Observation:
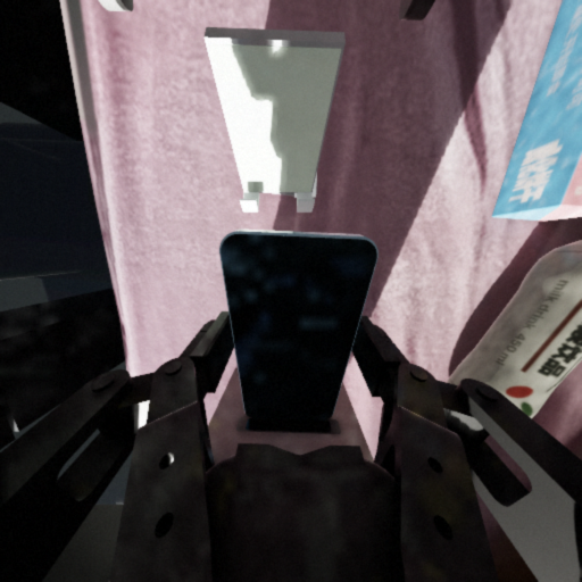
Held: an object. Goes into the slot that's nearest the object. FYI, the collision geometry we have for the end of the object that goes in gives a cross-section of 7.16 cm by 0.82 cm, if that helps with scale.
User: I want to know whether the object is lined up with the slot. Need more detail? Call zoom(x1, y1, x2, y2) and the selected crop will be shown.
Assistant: zoom(130, 130, 470, 470)
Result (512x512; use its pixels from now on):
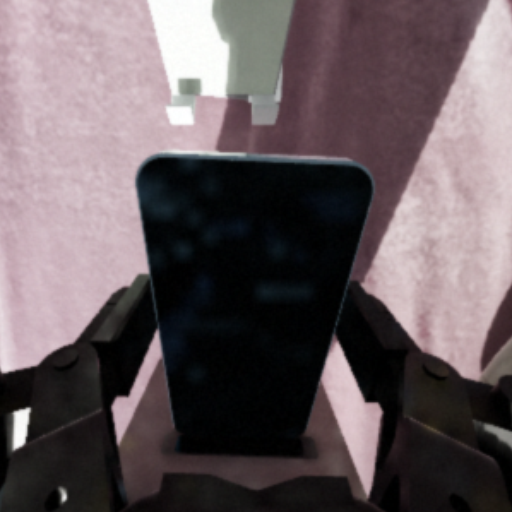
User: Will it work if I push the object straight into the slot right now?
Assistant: No. Tilt the object's back end 14° farther from the camera, pivoting on its leading end. Shift the object 2.2 mm farther from the camera. Then push it straight in.
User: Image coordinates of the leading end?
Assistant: x=240, y=429
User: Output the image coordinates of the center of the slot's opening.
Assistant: x=239, y=445
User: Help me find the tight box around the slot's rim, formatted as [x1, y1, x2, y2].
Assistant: [173, 434, 305, 456]
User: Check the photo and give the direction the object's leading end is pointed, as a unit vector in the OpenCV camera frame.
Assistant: [-0.04, 0.89, 0.46]
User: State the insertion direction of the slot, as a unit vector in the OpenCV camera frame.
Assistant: [-0.04, 0.97, 0.24]
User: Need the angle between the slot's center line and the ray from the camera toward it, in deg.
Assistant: 38°
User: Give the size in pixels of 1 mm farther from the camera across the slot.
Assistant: 1.7
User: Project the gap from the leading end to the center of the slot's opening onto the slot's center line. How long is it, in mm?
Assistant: 13.9 mm
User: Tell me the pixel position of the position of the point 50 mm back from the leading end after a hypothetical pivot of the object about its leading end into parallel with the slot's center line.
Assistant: x=243, y=352
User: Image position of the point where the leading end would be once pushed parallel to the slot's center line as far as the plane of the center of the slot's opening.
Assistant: x=239, y=449
